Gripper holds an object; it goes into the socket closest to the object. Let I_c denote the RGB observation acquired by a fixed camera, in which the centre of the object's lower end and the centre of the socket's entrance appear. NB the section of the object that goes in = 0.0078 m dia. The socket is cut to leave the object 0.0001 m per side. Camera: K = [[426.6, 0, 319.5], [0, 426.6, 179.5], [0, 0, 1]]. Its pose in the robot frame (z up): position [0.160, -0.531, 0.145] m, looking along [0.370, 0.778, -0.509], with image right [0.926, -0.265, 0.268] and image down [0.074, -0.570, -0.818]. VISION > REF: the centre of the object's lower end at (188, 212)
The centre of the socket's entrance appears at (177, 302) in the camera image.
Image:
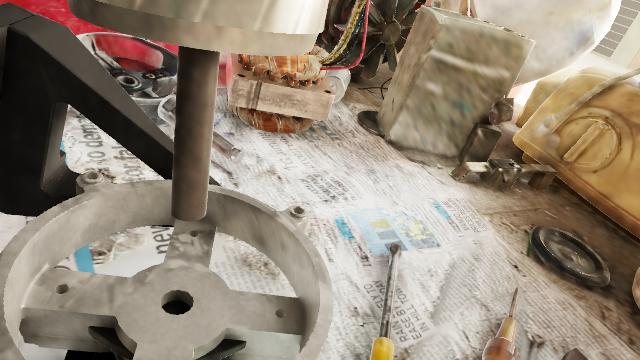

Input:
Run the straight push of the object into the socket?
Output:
Not yet. Tilt the object's top 4° right and 7° to the near side, pivoting on its bottom. Then guide it straight in.
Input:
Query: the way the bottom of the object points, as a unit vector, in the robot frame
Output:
[0.05, -0.13, -0.99]
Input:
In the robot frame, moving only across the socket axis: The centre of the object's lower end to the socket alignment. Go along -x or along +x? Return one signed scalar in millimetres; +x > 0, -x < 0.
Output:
0.4
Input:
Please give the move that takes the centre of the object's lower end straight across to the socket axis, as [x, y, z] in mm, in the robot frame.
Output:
[0.4, -0.1, 0.0]
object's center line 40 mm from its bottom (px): (200, 31)
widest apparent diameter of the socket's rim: 32 px
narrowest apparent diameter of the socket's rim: 24 px
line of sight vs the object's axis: 59°
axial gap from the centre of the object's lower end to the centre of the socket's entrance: 30.5 mm
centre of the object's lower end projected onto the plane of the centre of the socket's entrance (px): (175, 301)
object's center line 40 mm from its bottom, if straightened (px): (213, 40)
